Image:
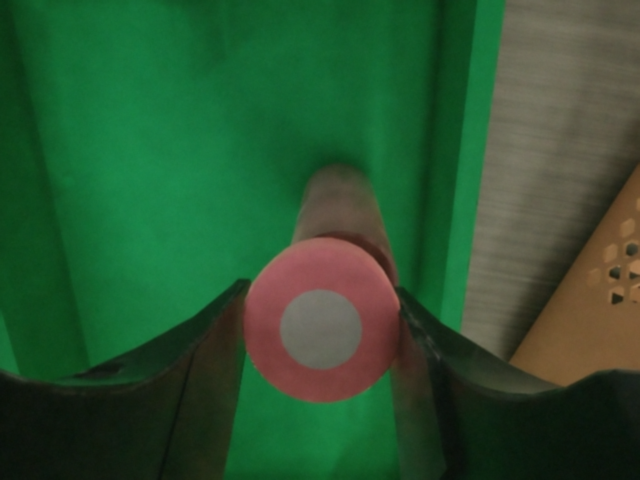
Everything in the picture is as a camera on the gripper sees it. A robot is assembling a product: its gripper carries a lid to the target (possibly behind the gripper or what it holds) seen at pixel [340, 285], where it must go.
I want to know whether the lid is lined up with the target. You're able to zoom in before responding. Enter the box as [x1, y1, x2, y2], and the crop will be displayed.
[250, 190, 510, 450]
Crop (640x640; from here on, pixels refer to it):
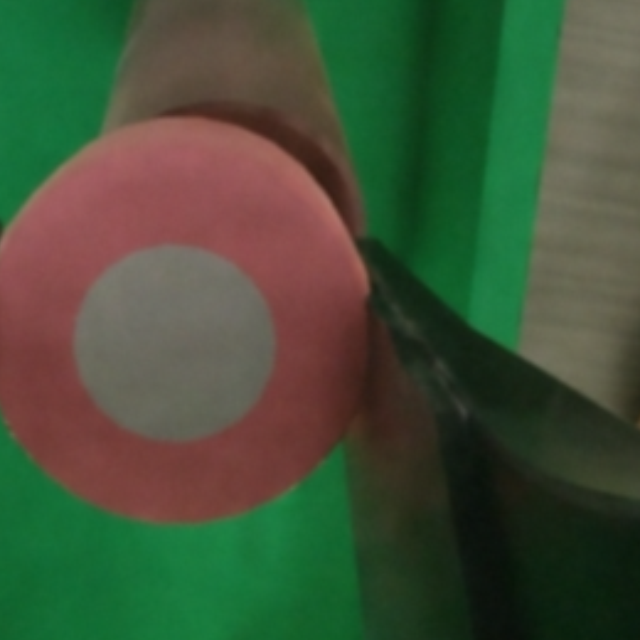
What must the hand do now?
Tilt the lid's rear end 15° away from the viewer, pivoting on its leading end. Move the lid 5 mm to the right and 1 mm away from the viewer. Then push it straight on.
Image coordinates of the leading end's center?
[182, 285]
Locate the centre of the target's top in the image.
[222, 234]
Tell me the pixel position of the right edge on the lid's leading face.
[353, 290]
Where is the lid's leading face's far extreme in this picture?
[179, 449]
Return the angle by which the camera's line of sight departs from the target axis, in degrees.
27
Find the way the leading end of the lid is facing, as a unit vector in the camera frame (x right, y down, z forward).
[0.04, -0.10, 0.99]
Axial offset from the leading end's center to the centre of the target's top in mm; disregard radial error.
16 mm
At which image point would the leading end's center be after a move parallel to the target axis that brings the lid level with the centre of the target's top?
[184, 230]
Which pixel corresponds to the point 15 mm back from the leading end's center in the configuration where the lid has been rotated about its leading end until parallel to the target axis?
[178, 349]
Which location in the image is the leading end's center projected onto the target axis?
[223, 291]
